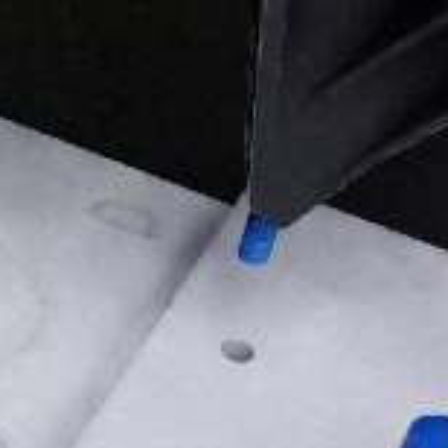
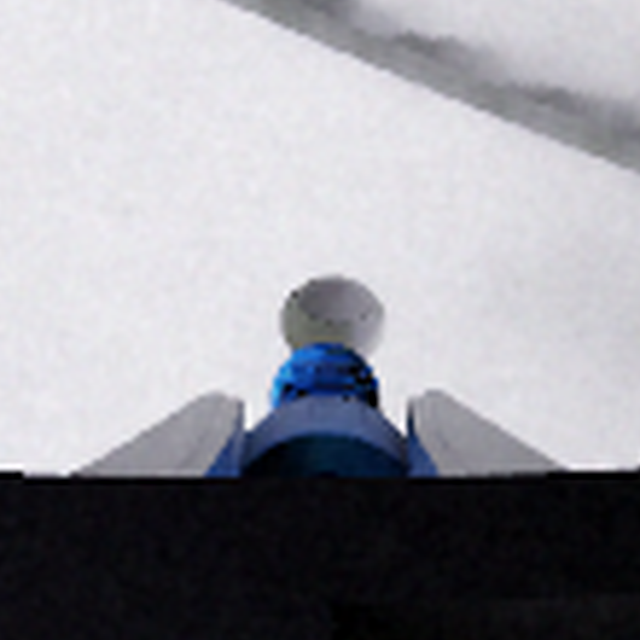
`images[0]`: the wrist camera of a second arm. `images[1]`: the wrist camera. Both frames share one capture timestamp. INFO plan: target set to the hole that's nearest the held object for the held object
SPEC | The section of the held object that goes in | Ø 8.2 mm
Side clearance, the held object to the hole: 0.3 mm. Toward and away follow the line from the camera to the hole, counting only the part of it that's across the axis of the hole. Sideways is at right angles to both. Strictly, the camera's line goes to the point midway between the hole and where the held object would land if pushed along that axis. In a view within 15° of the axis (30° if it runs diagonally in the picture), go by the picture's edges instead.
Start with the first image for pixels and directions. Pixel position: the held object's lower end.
(252, 256)
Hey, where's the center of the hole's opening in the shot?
(237, 350)
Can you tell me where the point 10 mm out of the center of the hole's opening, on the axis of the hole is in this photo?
(248, 322)
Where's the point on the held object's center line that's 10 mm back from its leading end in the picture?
(262, 224)
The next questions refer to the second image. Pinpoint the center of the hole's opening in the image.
(333, 323)
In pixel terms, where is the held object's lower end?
(325, 390)
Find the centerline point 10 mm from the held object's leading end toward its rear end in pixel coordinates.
(324, 432)
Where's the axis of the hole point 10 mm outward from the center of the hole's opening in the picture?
(332, 359)
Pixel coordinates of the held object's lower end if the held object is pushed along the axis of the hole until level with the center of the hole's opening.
(331, 271)
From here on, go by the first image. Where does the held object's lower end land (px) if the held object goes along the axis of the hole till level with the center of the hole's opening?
(219, 348)
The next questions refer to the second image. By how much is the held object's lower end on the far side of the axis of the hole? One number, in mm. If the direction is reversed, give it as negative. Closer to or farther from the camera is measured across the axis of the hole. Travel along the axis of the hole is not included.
-5
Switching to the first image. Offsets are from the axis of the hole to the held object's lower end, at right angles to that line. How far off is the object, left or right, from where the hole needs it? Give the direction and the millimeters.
5 mm left
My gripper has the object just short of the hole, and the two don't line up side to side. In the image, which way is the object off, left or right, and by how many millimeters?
Left, 5 mm
